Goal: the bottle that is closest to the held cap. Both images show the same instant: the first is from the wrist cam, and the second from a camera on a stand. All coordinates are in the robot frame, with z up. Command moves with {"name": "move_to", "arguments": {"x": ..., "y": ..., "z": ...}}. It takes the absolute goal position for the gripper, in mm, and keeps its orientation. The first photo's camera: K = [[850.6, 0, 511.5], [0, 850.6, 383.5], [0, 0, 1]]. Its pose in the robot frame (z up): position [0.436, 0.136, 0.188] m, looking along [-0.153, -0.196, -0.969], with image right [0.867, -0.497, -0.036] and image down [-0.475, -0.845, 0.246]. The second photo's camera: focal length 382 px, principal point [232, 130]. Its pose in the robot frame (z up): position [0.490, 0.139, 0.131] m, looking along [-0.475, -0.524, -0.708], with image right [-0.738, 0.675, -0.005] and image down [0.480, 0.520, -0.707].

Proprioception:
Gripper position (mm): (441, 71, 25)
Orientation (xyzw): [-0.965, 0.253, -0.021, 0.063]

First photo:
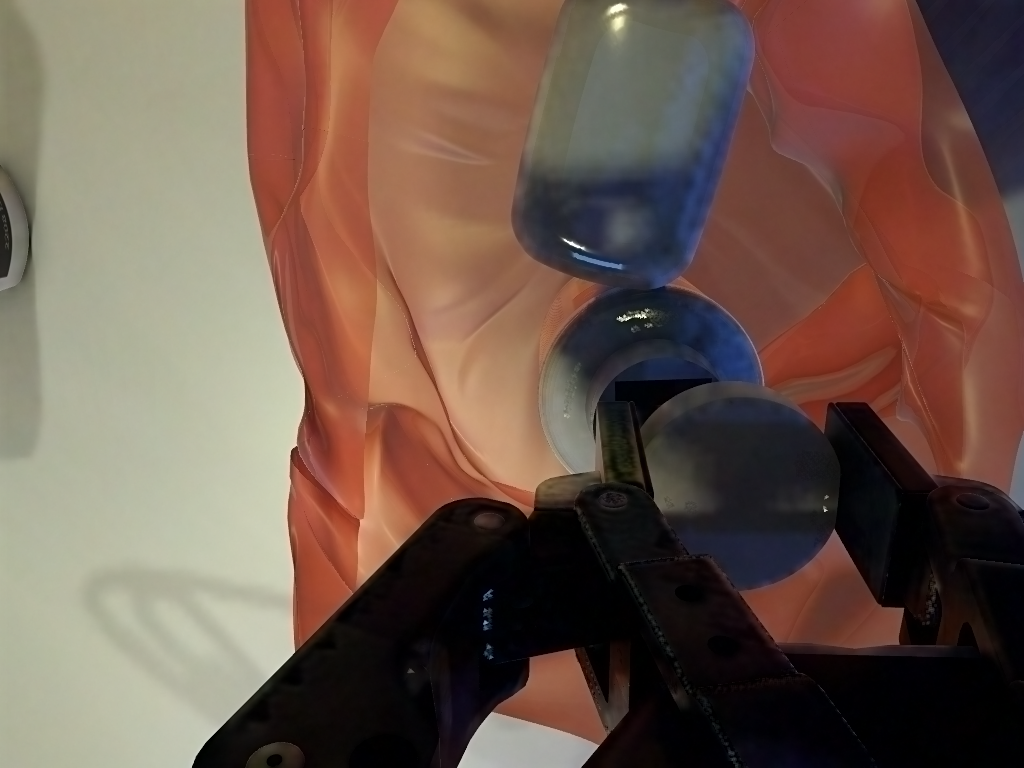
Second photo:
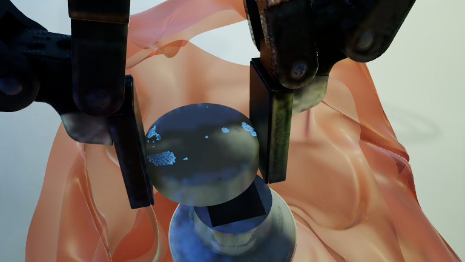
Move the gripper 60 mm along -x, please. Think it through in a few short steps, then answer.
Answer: Now at (441, 71, 25)
Move by (-60, 0, 0)
x: 441 - 60 = 381
y: 71 + 0 = 71
z: 25 + 0 = 25
So: {"name": "move_to", "arguments": {"x": 381, "y": 71, "z": 25}}
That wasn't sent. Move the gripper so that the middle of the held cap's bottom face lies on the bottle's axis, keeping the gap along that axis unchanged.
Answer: {"name": "move_to", "arguments": {"x": 435, "y": 79, "z": 25}}
